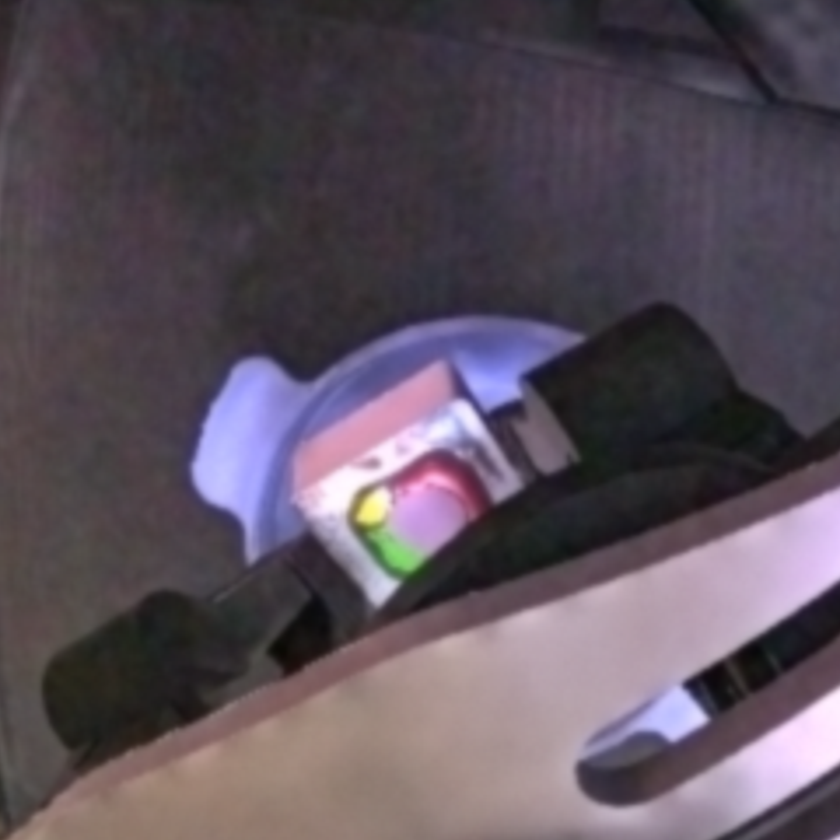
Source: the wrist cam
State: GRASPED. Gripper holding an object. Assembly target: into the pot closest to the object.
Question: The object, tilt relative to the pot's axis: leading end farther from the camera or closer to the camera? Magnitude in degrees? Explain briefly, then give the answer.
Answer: Leading end at (414, 467)
20 mm back along its center line: (425, 515)
If it were straight, that would be at (399, 491)
The difference has a component of 16.1 px farther from the camera
At about 4.89 px/mm, that's 16.1 / 4.89 = 3.3 mm
Its tail end leans asin(3.3 / 20) = 9° that way, so its leading end points closer to the camera
So: 9° closer
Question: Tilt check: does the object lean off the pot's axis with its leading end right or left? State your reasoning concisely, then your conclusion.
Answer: Leading end at (414, 467)
20 mm back along its center line: (425, 515)
If it were straight, that would be at (399, 491)
The difference has a component of 31.3 px right
At about 5.16 px/mm, that's 31.3 / 5.16 = 6.1 mm
Its tail end leans asin(6.1 / 20) = 18° that way, so its leading end points left
So: left
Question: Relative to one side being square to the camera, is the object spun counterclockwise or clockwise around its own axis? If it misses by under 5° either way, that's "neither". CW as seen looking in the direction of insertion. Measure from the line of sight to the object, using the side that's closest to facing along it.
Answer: counterclockwise
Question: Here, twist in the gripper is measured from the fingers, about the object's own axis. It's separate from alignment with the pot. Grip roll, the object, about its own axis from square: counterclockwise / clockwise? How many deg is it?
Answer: 1° counterclockwise
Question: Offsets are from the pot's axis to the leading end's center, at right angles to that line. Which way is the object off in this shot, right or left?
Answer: It's off to the left.
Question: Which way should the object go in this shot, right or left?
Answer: It should go right.
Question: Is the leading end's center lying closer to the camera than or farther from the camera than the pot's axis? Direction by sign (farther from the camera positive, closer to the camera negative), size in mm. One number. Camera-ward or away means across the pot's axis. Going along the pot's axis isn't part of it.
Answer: -22.0
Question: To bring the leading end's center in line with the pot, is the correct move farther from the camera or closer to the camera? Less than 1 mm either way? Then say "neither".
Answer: farther
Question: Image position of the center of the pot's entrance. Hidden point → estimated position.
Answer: (485, 571)
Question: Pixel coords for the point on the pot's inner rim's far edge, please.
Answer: (417, 754)
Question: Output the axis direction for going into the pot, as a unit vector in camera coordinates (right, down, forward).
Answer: [0.08, -0.09, 0.99]
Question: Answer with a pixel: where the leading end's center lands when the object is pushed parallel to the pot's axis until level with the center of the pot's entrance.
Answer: (421, 456)
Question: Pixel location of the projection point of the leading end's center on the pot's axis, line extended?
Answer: (482, 589)
